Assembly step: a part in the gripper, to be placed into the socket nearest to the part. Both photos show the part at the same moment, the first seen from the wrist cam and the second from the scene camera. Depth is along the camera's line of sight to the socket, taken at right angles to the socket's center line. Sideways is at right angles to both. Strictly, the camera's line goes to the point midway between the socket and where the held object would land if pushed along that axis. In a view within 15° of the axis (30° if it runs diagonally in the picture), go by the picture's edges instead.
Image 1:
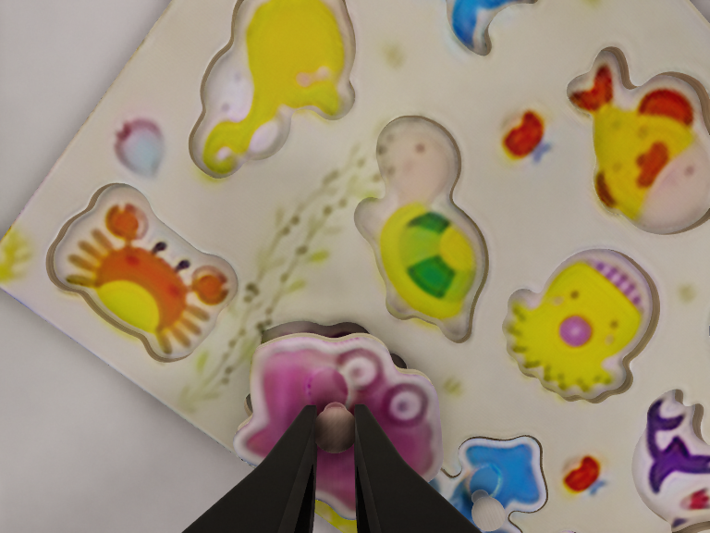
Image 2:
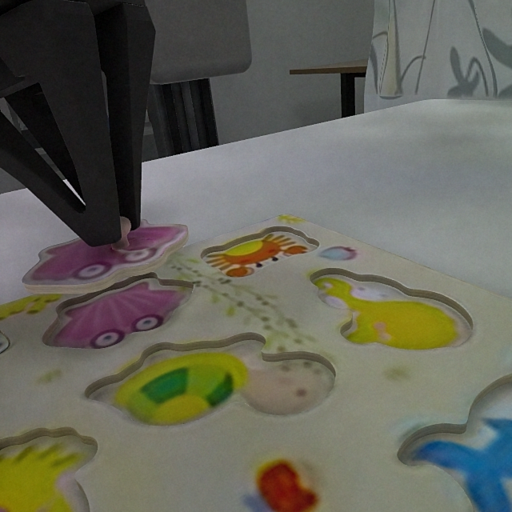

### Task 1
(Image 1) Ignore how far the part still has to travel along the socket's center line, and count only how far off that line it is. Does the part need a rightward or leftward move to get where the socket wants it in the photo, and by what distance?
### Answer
Leftward, 3.0 mm
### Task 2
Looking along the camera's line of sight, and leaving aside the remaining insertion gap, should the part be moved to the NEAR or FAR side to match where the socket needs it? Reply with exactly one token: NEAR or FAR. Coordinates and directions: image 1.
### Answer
FAR
